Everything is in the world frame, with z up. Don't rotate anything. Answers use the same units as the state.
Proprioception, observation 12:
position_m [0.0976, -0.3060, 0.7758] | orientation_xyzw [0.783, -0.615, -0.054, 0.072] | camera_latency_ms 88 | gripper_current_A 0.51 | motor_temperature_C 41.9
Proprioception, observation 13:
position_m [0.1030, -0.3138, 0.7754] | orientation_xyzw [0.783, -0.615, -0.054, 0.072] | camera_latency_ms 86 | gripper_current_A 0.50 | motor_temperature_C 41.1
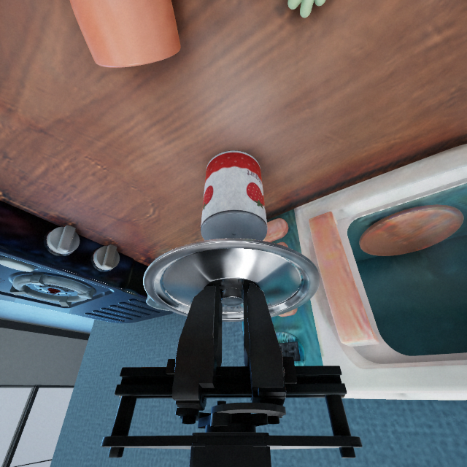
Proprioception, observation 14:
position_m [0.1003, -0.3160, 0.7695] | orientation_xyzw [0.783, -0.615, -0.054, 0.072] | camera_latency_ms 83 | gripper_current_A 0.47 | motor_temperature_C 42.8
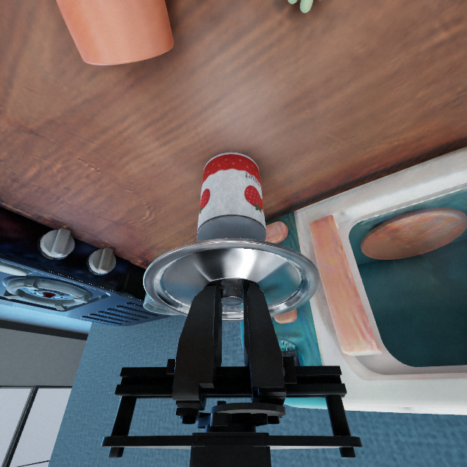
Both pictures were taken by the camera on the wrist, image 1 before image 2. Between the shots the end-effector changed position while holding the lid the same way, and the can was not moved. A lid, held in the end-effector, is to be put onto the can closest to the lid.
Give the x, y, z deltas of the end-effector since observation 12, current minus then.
[0.0027, -0.0100, -0.0063]
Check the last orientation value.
[0.783, -0.615, -0.054, 0.072]
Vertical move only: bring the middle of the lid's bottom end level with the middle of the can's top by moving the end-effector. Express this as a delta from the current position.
[0.0000, 0.0000, -0.0305]
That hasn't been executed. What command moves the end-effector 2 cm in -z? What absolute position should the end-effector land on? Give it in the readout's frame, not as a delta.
[0.1003, -0.3160, 0.7495]
